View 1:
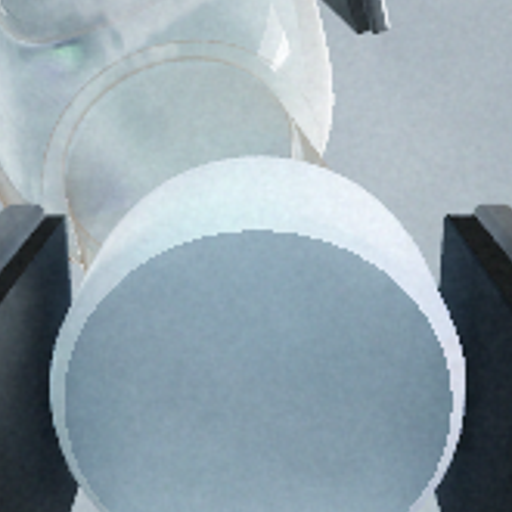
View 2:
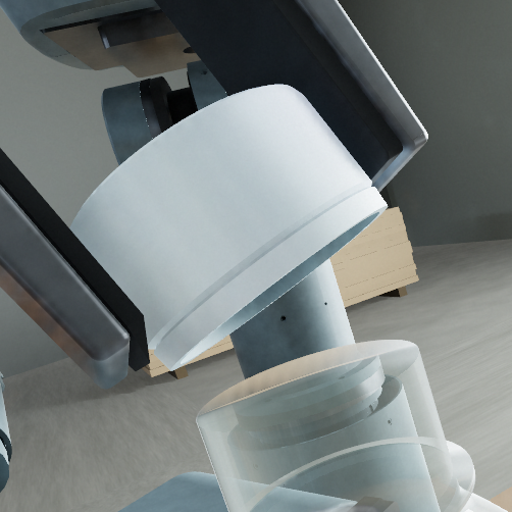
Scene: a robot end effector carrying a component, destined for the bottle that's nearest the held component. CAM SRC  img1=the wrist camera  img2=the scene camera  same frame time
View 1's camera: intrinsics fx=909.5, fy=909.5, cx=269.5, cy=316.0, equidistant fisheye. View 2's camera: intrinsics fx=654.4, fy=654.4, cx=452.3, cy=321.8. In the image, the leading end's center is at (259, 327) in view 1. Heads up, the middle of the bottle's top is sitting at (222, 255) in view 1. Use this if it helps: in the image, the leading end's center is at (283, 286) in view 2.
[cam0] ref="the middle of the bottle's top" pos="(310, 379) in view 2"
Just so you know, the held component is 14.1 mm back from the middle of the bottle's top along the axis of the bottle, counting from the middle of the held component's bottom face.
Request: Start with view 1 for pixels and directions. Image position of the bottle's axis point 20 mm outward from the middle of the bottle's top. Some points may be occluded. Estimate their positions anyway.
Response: (272, 360)

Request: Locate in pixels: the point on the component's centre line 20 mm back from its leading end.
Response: (257, 416)

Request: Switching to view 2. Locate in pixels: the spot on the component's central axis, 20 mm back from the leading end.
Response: (189, 171)

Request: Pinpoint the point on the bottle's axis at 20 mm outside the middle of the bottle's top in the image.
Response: (267, 246)

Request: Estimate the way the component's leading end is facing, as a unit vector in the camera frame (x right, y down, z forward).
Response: [0.61, 0.78, 0.14]

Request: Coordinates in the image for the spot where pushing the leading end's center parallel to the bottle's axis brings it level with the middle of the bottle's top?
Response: (313, 378)

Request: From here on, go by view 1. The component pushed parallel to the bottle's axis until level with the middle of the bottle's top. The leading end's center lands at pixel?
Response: (225, 256)

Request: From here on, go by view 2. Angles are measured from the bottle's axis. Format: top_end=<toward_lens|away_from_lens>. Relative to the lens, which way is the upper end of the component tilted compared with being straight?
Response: top_end=away_from_lens

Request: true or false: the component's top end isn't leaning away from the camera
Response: false

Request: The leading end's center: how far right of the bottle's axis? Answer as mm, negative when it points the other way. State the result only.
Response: +0.4

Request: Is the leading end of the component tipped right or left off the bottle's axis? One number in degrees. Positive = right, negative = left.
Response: +21

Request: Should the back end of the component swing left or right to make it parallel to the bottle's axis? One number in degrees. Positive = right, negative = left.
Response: +21

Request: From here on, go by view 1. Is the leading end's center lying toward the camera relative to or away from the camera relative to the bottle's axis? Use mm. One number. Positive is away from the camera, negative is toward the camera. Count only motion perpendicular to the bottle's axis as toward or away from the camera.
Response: +0.3
